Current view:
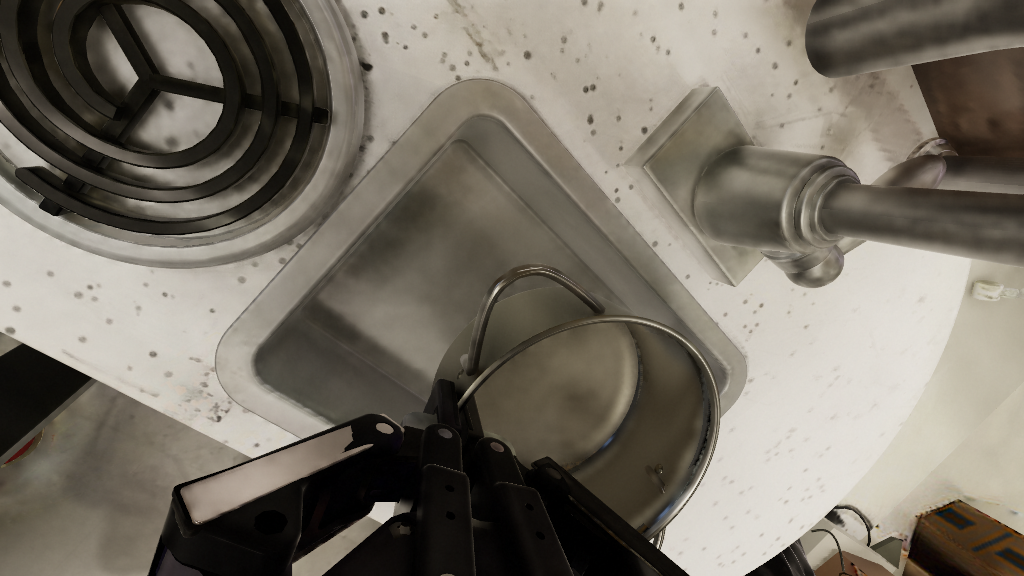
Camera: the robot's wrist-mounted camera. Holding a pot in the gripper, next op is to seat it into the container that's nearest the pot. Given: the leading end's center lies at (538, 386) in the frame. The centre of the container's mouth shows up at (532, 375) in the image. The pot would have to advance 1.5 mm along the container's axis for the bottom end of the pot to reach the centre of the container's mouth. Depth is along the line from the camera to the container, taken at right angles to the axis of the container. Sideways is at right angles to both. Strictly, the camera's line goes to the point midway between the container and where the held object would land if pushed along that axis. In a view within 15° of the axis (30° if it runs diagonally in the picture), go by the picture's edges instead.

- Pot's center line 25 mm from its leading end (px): (555, 412)
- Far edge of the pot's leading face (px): (579, 448)
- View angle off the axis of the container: 34.3 degrees
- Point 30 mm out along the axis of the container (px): (552, 406)
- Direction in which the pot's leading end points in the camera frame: [-0.28, -0.31, 0.91]
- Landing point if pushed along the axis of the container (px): (537, 385)
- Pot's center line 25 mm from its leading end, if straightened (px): (555, 412)
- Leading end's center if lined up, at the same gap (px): (533, 377)

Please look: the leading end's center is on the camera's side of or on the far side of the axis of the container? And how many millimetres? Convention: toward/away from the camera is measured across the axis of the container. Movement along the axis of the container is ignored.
Far side, 7.0 mm
